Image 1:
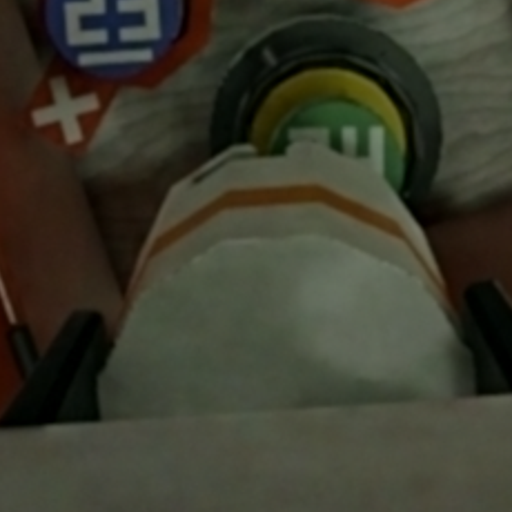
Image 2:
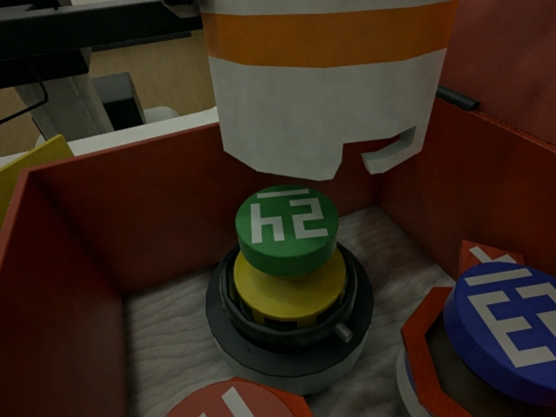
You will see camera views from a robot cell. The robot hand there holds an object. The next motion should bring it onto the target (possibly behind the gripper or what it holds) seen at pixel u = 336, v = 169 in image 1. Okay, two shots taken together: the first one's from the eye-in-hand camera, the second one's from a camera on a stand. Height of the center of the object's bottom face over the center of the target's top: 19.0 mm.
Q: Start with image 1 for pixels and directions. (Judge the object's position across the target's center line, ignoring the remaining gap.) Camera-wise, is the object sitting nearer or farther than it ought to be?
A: farther

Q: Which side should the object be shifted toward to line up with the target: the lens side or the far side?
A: the lens side

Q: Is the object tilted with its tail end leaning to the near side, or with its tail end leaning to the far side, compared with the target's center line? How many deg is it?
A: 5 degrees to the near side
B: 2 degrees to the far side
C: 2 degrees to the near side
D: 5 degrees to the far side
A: D

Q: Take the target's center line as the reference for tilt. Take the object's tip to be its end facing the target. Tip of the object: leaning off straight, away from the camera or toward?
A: Toward
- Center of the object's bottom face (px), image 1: (283, 277)
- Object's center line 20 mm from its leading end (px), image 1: (285, 325)
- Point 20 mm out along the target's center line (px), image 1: (344, 192)
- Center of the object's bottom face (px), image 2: (319, 129)
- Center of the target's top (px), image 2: (286, 216)
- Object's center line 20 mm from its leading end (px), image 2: (321, 62)
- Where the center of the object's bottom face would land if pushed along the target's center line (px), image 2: (317, 176)
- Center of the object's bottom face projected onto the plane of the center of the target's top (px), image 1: (281, 248)

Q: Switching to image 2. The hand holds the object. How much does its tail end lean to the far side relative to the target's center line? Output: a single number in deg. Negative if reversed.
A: +6

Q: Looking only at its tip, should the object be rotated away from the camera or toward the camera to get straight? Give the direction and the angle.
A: Away from the camera, 6°
